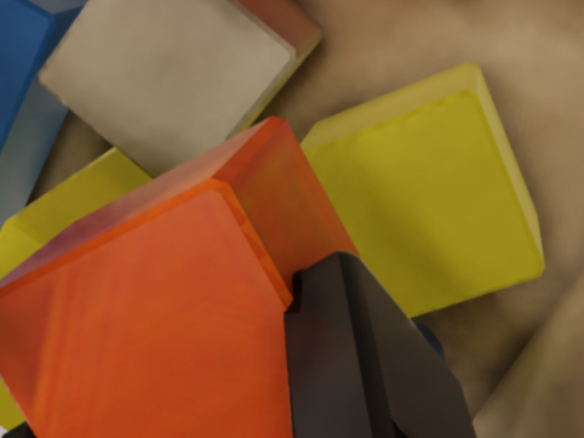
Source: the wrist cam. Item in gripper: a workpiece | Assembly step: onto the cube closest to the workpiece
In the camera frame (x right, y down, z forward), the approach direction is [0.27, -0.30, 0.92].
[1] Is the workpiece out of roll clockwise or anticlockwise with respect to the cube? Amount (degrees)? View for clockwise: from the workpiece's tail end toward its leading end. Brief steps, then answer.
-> Across its leading end, its midline runs from (170, 169) to (294, 387)
Matched to the cube, that would run from (181, 164) to (283, 391)
So it's rolled about 6° anticlockwise
=> 6° anticlockwise

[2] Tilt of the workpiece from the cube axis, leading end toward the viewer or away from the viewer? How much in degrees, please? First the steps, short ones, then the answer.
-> If it were straight, the workpiece would be seen about 24° from end-on
It's seen about 23° from end-on
Its tail end leans 24 - 23 = 1° toward the viewer, so its leading end points away from the viewer
=> 1° away

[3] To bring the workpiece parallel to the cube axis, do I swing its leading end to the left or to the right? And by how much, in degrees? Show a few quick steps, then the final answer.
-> Leading end at (233, 280)
20 mm back along its center line: (186, 350)
If it were straight, that would be at (186, 351)
The difference has a component of 0.1 px to the right
At about 10.57 px/mm, that's 0.1 / 10.57 = 0.0 mm
Its tail end leans asin(0.0 / 20) = 0° that way
=> 0°

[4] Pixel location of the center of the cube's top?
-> (412, 218)

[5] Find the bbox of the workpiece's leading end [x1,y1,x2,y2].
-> [68, 109, 408, 431]

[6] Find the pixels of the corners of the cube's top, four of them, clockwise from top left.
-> (280, 162), (474, 85), (549, 276), (356, 337)

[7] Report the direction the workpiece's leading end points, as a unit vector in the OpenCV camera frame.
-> [0.26, -0.29, 0.92]

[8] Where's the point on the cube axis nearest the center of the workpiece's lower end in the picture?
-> (388, 321)

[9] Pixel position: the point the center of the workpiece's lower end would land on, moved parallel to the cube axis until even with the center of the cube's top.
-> (293, 188)
